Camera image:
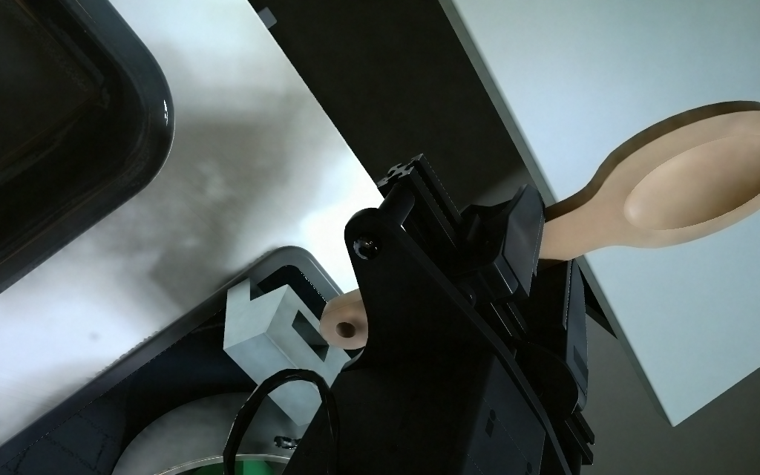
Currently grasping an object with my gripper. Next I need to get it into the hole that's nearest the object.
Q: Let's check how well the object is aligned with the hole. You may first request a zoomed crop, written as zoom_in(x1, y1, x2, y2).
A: zoom_in(240, 280, 360, 400)
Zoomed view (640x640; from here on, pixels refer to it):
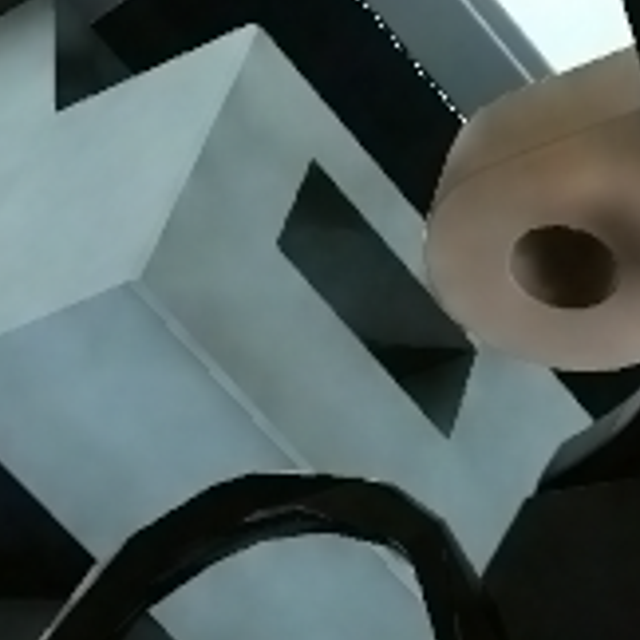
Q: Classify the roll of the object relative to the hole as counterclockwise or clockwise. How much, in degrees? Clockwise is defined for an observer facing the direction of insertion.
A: 0°
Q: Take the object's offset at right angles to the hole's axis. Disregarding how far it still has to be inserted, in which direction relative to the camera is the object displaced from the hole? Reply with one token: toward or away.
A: toward
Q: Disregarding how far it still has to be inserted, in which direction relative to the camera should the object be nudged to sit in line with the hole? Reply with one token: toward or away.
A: away
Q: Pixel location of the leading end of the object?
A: (462, 275)
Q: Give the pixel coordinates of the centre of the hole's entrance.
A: (380, 299)
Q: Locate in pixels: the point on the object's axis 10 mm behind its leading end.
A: (578, 226)
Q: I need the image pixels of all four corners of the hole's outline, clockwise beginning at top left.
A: (312, 156), (478, 349), (448, 442), (275, 245)
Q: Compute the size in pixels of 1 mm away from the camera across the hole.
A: 8.1
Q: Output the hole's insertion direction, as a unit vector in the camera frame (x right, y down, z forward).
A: [-0.83, 0.39, 0.40]
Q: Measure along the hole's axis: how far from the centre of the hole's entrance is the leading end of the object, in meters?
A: 0.008 m
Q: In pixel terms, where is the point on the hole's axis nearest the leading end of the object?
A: (475, 262)
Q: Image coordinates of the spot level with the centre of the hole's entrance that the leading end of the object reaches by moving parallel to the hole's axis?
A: (367, 312)
